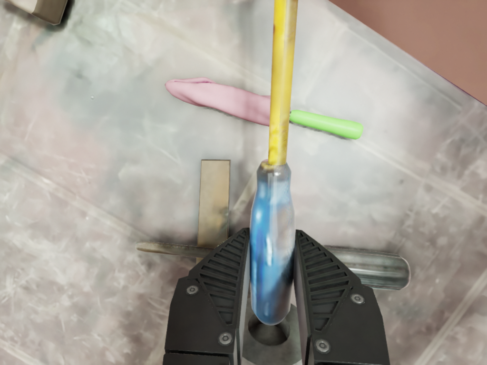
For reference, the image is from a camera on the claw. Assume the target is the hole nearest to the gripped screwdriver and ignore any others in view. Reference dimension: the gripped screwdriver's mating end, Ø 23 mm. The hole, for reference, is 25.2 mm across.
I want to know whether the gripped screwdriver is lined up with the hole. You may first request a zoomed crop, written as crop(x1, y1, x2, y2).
crop(170, 165, 370, 365)
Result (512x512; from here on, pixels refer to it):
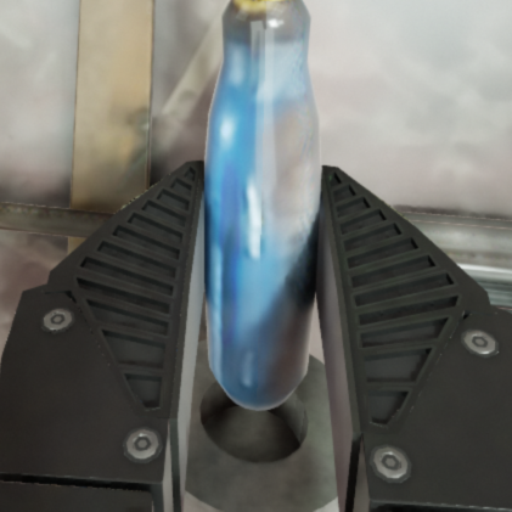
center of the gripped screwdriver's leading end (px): (256, 387)
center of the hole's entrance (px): (253, 414)
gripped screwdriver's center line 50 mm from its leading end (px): (263, 206)
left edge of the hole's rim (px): (200, 403)
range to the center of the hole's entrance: 19.4 cm
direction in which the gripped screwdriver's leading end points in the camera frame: [0.01, 0.93, 0.36]
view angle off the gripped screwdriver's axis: 44.0 degrees
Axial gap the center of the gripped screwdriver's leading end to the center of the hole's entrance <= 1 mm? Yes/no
no
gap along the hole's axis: 5.1 mm
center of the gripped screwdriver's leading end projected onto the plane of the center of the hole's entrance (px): (254, 403)
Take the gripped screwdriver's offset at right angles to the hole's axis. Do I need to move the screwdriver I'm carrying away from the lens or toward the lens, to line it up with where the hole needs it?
I need to move it toward the lens.
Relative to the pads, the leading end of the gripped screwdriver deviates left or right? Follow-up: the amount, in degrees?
left, 0.6 degrees
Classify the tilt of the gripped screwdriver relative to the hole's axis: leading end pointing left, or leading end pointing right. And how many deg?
right, 3.9 degrees
